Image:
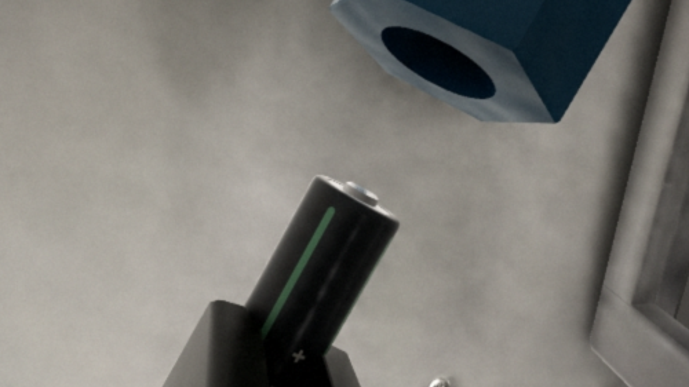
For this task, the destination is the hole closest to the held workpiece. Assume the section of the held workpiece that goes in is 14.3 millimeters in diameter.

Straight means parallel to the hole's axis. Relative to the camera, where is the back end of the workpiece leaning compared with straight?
Away from the camera
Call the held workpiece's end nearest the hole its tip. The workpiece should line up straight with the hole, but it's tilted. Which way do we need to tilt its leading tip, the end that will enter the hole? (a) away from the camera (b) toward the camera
a
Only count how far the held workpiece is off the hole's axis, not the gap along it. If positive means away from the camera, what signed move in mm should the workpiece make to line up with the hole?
-1.6 mm
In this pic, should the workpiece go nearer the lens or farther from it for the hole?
Nearer
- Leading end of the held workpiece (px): (363, 189)
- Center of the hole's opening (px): (436, 64)
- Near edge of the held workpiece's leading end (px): (361, 192)
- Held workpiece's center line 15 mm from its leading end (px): (312, 277)
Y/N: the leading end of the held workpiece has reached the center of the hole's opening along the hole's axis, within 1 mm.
No
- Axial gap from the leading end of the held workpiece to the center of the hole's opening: 20.3 mm
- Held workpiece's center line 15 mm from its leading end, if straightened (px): (309, 279)
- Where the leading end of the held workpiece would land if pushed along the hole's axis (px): (435, 68)
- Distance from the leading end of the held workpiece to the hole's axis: 1.6 mm
